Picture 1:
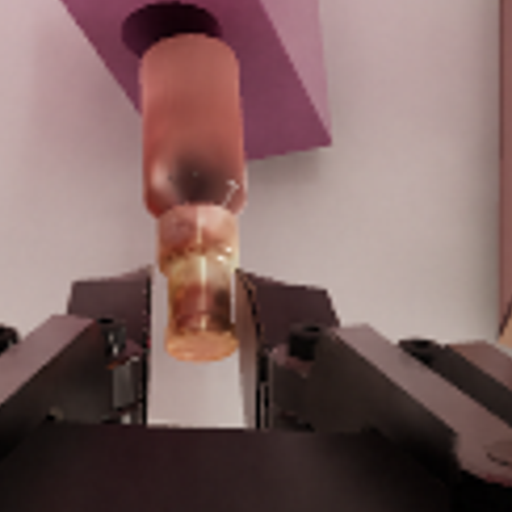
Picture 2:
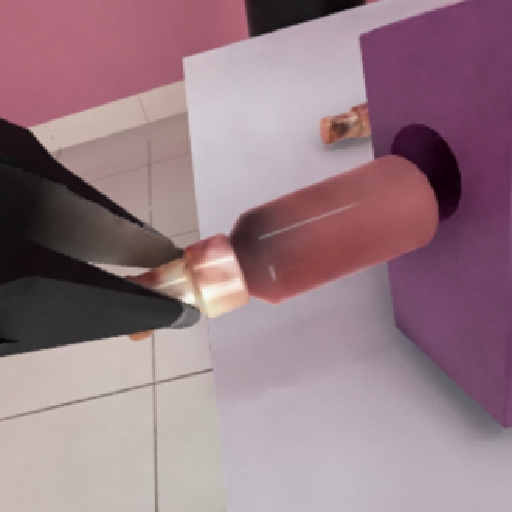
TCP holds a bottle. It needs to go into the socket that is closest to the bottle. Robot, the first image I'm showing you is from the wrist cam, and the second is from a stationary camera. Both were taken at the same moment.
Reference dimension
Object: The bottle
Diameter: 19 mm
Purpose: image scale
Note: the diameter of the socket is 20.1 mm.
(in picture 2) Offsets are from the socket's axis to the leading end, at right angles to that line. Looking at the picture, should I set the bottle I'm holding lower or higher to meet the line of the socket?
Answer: higher
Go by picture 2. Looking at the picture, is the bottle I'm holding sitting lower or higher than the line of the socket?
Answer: lower
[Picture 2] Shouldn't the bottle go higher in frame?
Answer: Yes
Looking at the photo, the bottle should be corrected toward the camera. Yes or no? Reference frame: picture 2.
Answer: No
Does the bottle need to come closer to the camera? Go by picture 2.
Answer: No.
